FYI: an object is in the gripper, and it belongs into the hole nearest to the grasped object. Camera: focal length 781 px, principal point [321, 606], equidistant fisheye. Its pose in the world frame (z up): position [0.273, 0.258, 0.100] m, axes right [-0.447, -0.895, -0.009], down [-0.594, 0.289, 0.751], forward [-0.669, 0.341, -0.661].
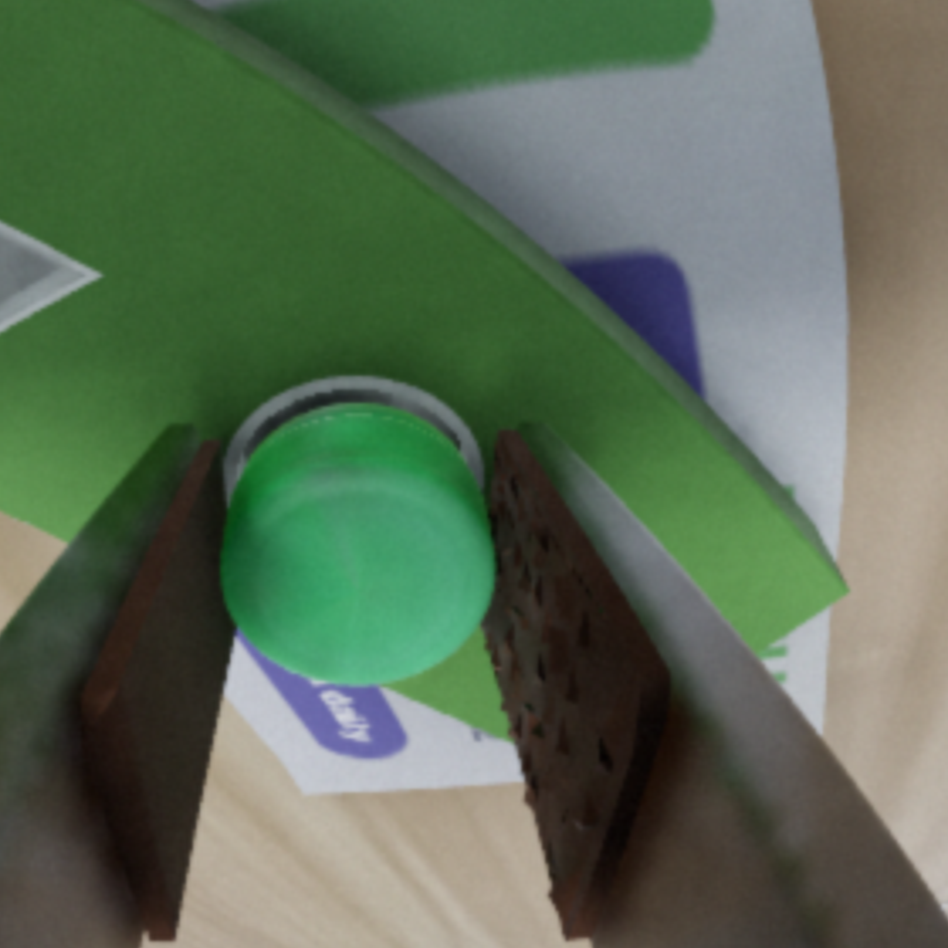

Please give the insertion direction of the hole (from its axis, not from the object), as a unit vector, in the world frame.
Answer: [0.00, 0.00, -1.00]
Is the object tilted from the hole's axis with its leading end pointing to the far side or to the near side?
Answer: far side
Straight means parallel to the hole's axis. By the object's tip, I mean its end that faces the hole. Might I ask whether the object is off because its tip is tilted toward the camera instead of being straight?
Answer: No
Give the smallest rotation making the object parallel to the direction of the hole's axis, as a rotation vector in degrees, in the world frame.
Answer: [-4, -10, 0]
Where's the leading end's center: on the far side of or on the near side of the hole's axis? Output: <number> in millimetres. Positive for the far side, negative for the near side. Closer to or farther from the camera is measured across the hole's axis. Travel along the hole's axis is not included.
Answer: -4.0
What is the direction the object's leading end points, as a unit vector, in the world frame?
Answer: [-0.17, 0.07, -0.98]
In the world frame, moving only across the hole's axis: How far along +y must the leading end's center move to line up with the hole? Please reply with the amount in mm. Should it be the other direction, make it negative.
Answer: 1.9
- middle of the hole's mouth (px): [353, 487]
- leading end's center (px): [356, 514]
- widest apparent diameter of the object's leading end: 243 px
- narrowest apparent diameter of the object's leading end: 207 px
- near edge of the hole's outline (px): [349, 389]
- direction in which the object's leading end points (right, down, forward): [0.02, -0.62, 0.79]
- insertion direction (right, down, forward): [0.01, -0.75, 0.66]
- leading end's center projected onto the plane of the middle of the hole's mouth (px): [354, 463]
